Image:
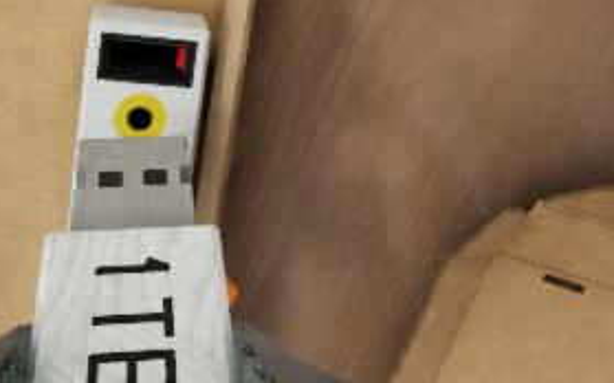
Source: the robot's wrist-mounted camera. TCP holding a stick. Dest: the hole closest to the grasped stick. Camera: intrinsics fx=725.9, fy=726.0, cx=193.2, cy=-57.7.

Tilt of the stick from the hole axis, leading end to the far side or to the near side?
Near side

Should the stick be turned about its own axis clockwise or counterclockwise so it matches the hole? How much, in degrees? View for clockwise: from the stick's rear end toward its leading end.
7.9° clockwise

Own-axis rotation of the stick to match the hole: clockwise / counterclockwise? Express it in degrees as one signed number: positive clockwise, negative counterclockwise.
+7.9
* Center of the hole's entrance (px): (147, 60)
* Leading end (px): (133, 149)
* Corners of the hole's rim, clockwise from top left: (105, 36), (193, 45), (188, 83), (100, 75)
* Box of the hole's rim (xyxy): [100, 36, 193, 83]
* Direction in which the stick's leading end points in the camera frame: [-0.07, -0.48, 0.87]
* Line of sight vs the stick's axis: 44.6°
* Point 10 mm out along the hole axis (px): (147, 67)

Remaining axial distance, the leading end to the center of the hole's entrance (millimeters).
Hard to tell at this size: roughly 81 to 115 mm. A closer look would settle it.
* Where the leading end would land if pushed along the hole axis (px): (134, 58)
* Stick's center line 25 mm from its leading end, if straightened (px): (133, 188)
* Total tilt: 19.6°
